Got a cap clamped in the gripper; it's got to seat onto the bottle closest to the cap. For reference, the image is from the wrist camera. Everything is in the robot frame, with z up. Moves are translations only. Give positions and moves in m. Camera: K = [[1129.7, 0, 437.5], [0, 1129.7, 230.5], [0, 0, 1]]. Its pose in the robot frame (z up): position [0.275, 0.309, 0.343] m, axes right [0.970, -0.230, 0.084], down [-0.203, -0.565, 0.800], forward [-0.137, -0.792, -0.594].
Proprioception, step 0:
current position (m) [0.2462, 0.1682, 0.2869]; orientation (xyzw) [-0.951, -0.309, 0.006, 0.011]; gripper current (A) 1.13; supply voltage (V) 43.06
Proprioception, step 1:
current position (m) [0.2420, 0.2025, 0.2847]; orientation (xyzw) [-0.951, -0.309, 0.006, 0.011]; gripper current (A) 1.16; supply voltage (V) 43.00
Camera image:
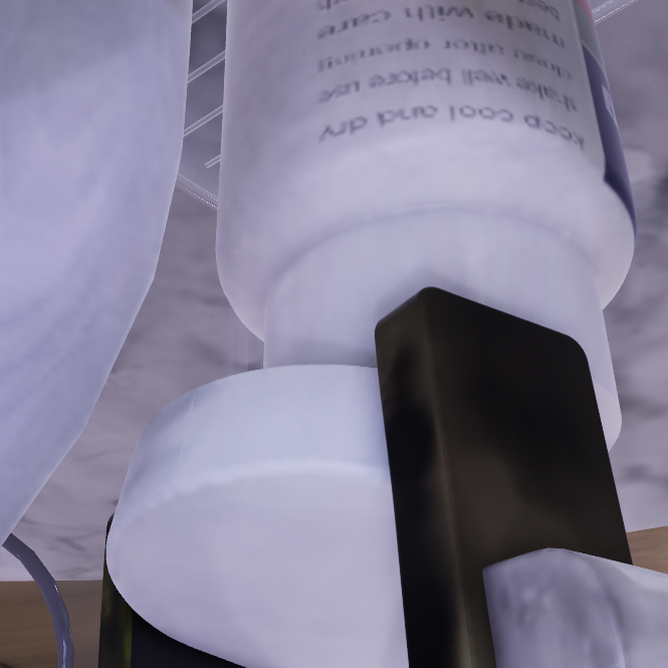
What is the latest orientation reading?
[-0.951, -0.309, 0.006, 0.011]
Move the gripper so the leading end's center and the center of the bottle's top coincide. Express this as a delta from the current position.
[0.0092, -0.0056, -0.0066]
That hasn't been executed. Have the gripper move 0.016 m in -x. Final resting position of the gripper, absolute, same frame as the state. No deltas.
[0.2260, 0.2025, 0.2847]
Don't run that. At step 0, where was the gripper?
[0.2462, 0.1682, 0.2869]
